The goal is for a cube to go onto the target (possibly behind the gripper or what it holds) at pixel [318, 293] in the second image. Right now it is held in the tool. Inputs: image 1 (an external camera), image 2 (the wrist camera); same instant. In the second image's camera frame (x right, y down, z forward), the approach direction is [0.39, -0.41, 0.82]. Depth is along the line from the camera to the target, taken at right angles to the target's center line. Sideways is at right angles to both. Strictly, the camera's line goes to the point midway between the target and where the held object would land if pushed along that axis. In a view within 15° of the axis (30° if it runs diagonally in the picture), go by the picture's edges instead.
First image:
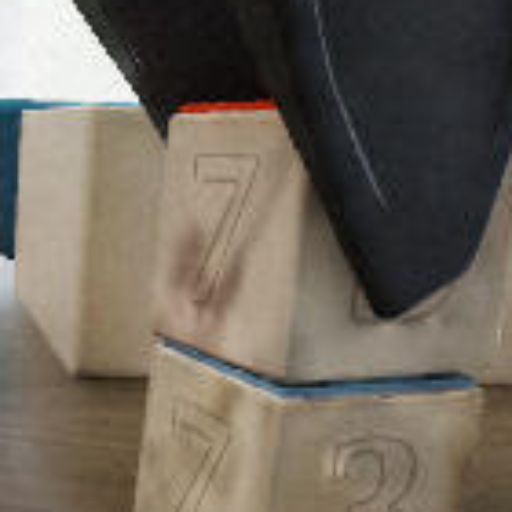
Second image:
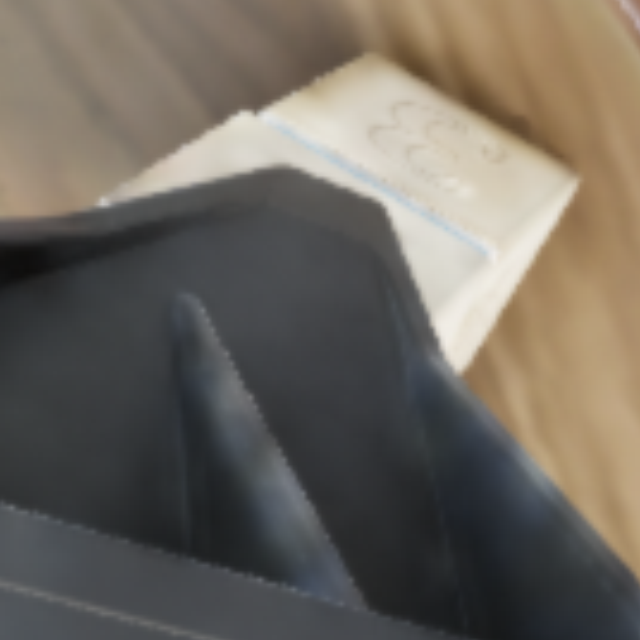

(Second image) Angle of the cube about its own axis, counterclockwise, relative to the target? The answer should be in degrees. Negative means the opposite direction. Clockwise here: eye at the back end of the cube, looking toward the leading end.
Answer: 1
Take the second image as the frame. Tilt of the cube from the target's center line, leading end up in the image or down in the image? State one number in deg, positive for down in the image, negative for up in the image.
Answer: -1
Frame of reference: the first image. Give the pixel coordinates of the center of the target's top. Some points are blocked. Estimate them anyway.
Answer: (310, 356)
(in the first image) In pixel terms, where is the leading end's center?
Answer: (313, 352)
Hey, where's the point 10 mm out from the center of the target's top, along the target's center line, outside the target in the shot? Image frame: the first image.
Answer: (317, 275)
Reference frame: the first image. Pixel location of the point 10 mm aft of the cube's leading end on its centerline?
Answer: (318, 271)
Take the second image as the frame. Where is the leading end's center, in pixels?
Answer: (315, 292)
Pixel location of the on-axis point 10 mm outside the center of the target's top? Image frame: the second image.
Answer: (279, 330)
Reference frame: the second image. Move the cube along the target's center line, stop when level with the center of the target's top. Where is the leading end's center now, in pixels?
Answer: (317, 290)
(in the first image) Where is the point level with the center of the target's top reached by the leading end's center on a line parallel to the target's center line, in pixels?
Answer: (312, 356)
